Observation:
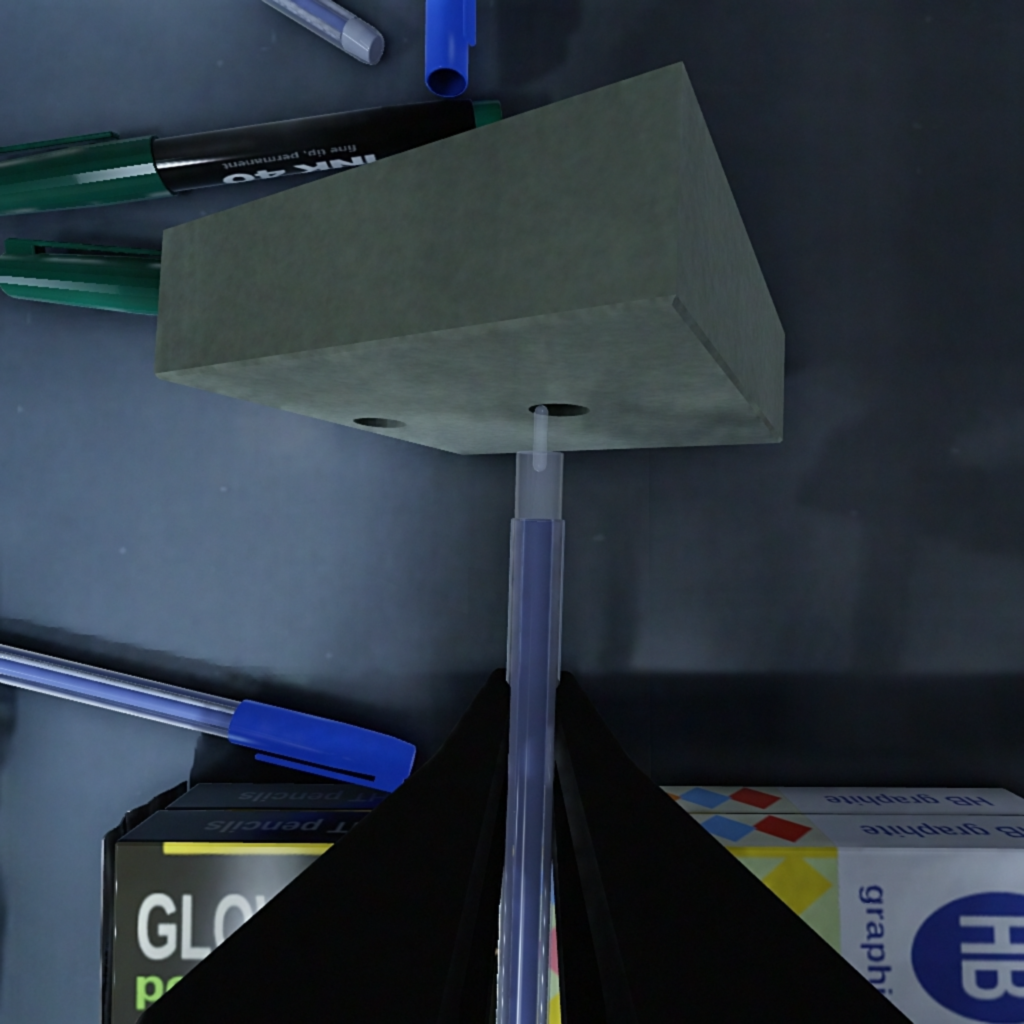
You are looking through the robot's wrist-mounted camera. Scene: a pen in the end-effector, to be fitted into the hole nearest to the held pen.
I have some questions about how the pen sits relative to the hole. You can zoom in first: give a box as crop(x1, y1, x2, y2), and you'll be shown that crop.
crop(430, 380, 670, 620)
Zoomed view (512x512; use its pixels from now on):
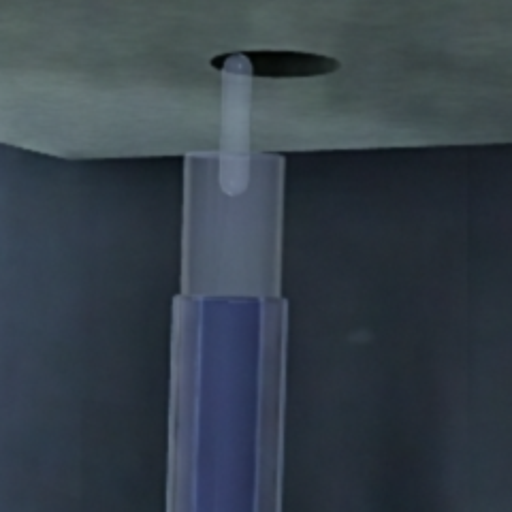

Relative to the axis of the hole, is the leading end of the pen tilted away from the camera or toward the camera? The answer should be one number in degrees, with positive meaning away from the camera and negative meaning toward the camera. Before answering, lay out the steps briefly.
Leading end at [238, 53]
30 mm back along its center line: [226, 449]
If it were straight, that would be at [223, 451]
The difference has a component of 1.7 px away from the camera
At about 1.0 px/mm, that's 1.7 / 1.0 = 1.7 mm
Its tail end leans asin(1.7 / 30) = 3° that way, so its leading end points toward the camera
=> -3

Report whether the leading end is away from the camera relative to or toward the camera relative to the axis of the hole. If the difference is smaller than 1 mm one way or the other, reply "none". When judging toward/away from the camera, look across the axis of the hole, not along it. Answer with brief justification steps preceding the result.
Leading end at [238, 53], hole at [275, 64]
Gap along the axis ≈ 0.2 mm
Pushed straight in, it lands at [238, 51]
Its miss has a component of 12.1 px toward the camera
Scale that way ≈ 2.73 px/mm
Offset = 12.1 / 2.73 = 4.4 mm
=> toward
